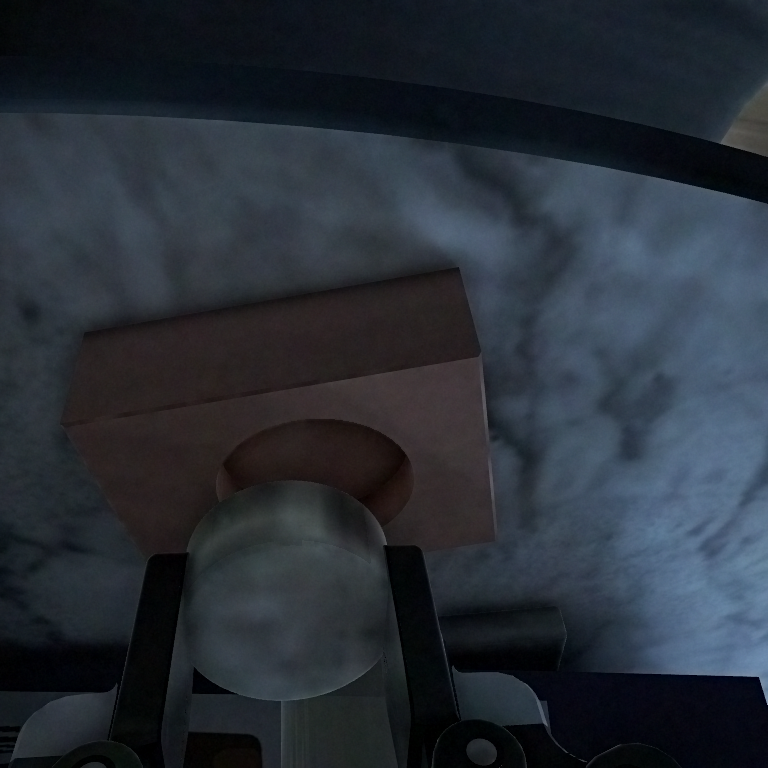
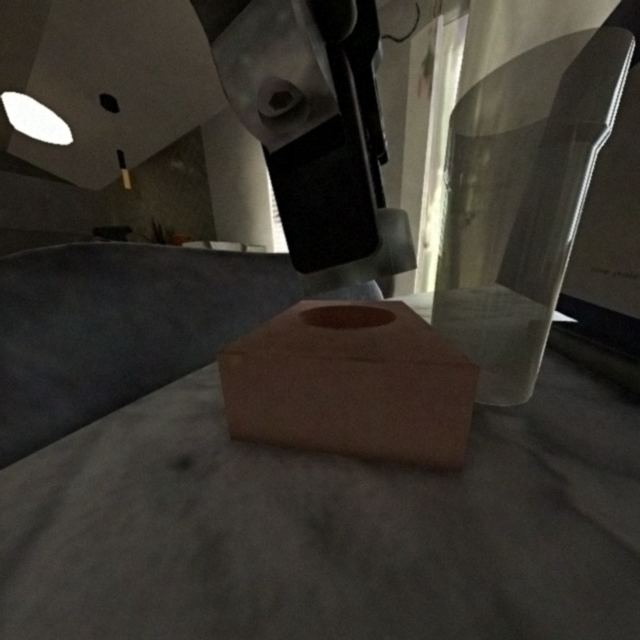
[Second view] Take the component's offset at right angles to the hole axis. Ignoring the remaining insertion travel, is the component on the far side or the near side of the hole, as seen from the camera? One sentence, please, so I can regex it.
It is on the near side.

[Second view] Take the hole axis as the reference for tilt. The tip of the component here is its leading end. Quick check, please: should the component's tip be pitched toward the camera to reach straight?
No

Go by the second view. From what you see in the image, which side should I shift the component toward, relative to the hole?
The left

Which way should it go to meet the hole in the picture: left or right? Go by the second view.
Left

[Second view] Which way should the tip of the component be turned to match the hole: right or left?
Left

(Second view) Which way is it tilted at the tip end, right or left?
right

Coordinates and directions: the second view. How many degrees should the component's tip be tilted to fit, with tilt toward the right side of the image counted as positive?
-13°
